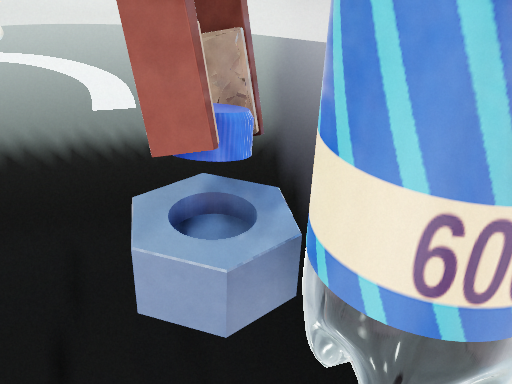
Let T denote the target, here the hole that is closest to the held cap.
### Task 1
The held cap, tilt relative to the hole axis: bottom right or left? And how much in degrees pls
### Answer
3 deg left
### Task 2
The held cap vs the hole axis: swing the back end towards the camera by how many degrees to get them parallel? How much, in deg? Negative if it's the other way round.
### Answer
14
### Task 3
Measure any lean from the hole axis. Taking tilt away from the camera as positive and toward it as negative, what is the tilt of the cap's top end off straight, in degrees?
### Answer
+14°
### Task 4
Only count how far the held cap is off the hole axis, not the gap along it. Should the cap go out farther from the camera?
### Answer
No
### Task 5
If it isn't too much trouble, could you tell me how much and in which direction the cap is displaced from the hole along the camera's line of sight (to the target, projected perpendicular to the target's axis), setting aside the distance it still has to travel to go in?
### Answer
15.3 mm away from the camera
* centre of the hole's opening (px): (213, 214)
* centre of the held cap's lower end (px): (209, 152)
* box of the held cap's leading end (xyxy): [166, 143, 251, 161]
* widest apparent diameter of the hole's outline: 89 px
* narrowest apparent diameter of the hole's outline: 47 px
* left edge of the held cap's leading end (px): (166, 150)
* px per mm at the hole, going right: 2.9
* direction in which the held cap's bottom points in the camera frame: [-0.07, 0.96, 0.27]
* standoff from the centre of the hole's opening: 16.7 mm
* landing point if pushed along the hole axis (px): (209, 192)
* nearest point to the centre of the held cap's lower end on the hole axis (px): (212, 171)
